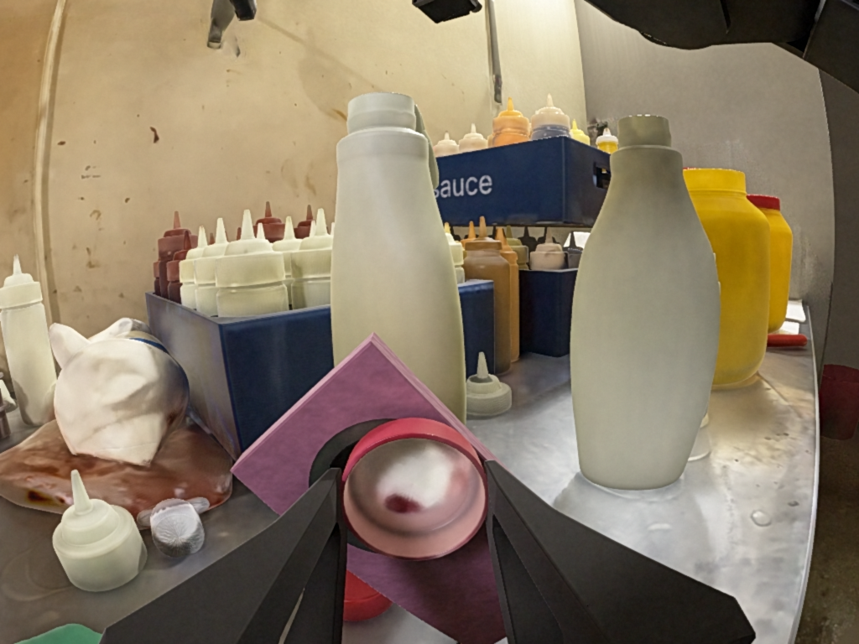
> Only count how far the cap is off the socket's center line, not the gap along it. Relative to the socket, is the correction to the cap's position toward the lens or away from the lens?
Away from the lens

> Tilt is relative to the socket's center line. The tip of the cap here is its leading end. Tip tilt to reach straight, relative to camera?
4° toward the camera.

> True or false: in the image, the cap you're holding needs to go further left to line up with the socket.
True

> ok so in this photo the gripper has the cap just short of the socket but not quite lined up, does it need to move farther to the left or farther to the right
farther to the left

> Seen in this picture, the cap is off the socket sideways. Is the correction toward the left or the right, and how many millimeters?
Toward the left, 6 mm
